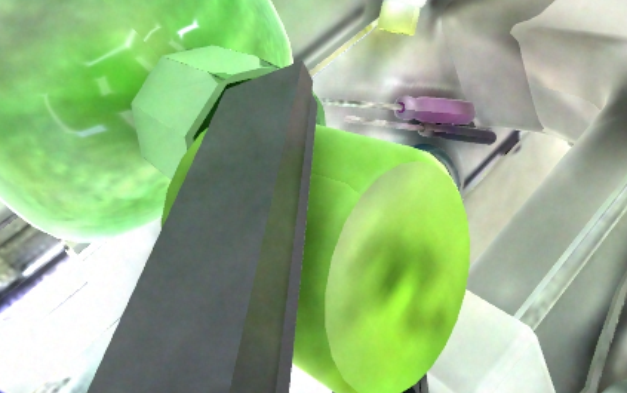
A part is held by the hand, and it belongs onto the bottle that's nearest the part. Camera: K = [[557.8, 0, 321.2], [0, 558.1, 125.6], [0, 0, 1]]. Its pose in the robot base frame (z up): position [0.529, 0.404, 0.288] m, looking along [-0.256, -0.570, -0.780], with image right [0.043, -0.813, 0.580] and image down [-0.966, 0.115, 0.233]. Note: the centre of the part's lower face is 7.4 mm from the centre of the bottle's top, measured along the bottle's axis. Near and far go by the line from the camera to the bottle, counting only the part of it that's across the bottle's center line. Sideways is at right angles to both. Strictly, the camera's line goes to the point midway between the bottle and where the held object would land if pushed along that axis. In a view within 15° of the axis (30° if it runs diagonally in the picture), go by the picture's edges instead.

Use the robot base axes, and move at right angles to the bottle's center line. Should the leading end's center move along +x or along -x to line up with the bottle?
+x
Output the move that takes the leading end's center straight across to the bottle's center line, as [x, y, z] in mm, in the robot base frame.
[9.1, -5.8, 0.0]
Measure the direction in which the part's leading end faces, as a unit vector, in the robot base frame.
[-0.14, 0.15, -0.98]
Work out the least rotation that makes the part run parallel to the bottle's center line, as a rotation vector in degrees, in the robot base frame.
[-9, -8, 0]
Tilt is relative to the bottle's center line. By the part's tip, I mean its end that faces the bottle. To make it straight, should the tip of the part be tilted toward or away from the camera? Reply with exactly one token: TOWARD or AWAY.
AWAY
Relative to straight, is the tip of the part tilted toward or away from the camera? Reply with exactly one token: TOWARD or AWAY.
TOWARD
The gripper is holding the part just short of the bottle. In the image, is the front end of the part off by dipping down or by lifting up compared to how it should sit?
down
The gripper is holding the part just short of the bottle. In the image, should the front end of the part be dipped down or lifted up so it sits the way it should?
up
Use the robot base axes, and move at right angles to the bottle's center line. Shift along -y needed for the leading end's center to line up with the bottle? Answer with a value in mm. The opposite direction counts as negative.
6
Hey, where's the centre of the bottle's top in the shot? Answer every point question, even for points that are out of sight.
(263, 145)
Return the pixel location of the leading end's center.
(255, 212)
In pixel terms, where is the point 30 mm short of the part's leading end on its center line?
(392, 253)
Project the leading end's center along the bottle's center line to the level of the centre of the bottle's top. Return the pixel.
(235, 197)
